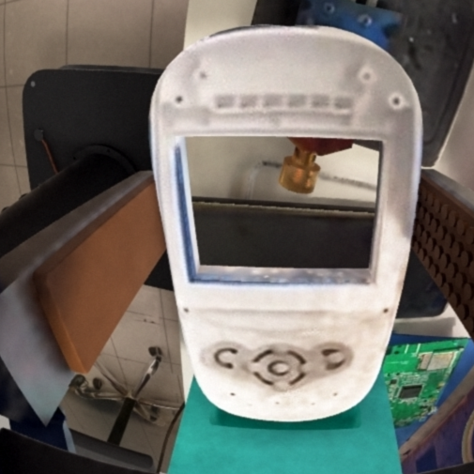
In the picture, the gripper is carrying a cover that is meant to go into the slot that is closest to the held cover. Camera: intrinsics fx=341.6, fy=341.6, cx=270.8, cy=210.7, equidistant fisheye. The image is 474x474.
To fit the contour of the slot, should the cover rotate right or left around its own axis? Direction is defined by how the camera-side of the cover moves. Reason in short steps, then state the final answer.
Across its leading end, its midline runs from (253, 412) to (318, 412)
Matched to the slot, that would run from (253, 412) to (318, 413)
So it's rolled about 2° right
Final answer: left
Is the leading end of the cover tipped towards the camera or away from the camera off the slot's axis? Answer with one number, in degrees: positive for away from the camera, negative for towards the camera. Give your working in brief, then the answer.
Leading end at (286, 413)
50 mm back along its center line: (288, 316)
If it were straight, that would be at (286, 329)
The difference has a component of 13.7 px away from the camera
At about 2.35 px/mm, that's 13.7 / 2.35 = 5.8 mm
Its tail end leans asin(5.8 / 50) = 7° that way, so its leading end points towards the camera
Final answer: -7
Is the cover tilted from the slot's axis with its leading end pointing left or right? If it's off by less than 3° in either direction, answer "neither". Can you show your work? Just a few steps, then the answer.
Leading end at (286, 413)
50 mm back along its center line: (288, 316)
If it were straight, that would be at (286, 329)
The difference has a component of 2.1 px right
At about 3.36 px/mm, that's 2.1 / 3.36 = 0.6 mm
Its tail end leans asin(0.6 / 50) = 1° that way, so its leading end points left
Final answer: neither
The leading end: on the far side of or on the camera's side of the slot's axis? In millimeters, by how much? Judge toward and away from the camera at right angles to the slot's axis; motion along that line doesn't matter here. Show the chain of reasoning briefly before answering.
Leading end at (286, 413), slot at (285, 417)
Gap along the axis ≈ 17.1 mm
Pushed straight in, it lands at (286, 431)
Its miss has a component of 14.1 px towards the camera
Scale that way ≈ 1.91 px/mm
Offset = 14.1 / 1.91 = 7.4 mm
Final answer: 7.4 mm to the camera's side
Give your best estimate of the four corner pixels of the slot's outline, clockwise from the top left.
(212, 401), (359, 404), (362, 428), (208, 424)
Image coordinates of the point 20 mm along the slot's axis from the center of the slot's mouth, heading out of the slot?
(285, 394)
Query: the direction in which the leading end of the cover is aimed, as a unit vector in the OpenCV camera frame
[0.01, 0.94, 0.34]
